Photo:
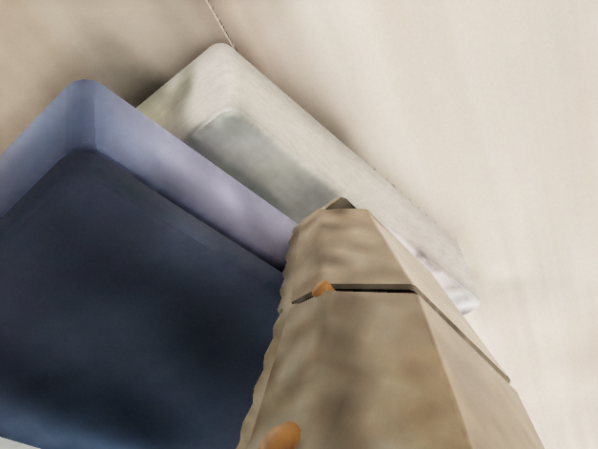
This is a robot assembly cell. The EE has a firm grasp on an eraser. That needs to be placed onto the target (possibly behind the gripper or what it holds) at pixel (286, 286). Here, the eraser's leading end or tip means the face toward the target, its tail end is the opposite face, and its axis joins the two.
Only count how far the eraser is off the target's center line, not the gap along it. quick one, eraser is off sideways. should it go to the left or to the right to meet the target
to the right
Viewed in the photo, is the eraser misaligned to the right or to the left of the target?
Left
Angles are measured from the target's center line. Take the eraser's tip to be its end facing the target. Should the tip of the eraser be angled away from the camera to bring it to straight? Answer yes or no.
no
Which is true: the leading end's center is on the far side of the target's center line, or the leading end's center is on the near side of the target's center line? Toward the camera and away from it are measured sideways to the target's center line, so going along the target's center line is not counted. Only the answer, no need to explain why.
Near side
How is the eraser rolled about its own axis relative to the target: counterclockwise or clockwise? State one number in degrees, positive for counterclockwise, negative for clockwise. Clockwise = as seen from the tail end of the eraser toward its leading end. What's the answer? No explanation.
1
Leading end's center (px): [227, 310]
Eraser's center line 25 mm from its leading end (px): [244, 398]
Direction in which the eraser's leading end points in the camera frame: [-0.23, -0.67, 0.71]
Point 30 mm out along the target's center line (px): [304, 391]
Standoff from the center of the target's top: 10.8 mm
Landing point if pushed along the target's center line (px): [223, 273]
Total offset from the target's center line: 17.6 mm
